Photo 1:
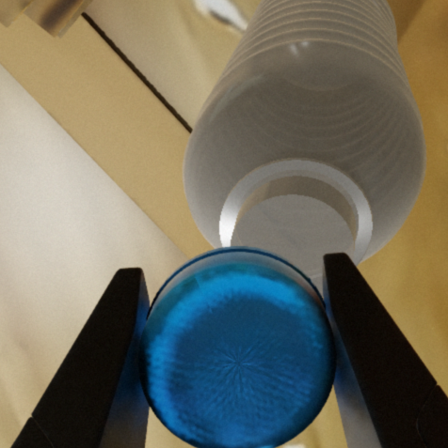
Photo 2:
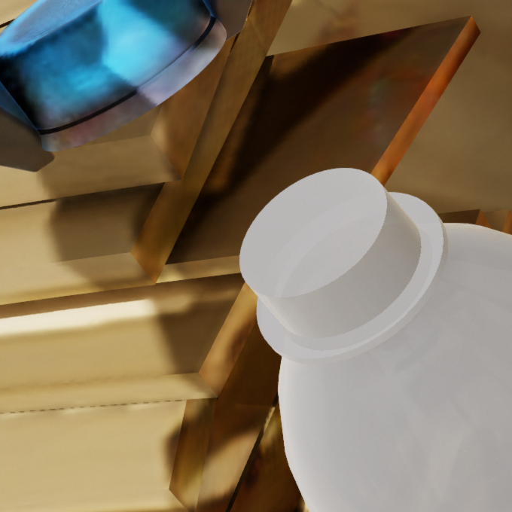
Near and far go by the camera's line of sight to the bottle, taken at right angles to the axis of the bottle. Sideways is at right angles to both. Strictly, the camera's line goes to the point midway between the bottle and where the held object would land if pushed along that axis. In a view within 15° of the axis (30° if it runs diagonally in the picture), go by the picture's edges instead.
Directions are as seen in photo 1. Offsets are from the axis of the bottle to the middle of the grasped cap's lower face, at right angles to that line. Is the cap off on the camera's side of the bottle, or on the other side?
the camera's side

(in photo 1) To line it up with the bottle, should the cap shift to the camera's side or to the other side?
the other side

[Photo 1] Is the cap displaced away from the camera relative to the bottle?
No

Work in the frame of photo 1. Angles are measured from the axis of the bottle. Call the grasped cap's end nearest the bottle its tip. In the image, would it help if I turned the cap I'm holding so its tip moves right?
Yes

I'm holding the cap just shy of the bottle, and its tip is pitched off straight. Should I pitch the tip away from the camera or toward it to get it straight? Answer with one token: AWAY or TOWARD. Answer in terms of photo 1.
TOWARD

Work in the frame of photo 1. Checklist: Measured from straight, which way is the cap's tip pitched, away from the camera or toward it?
The tip is pitched 19° away from the camera.

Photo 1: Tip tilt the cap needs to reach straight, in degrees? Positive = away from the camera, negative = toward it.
-19°

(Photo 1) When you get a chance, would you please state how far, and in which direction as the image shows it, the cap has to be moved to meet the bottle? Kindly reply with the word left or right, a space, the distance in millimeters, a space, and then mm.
right 8.7 mm
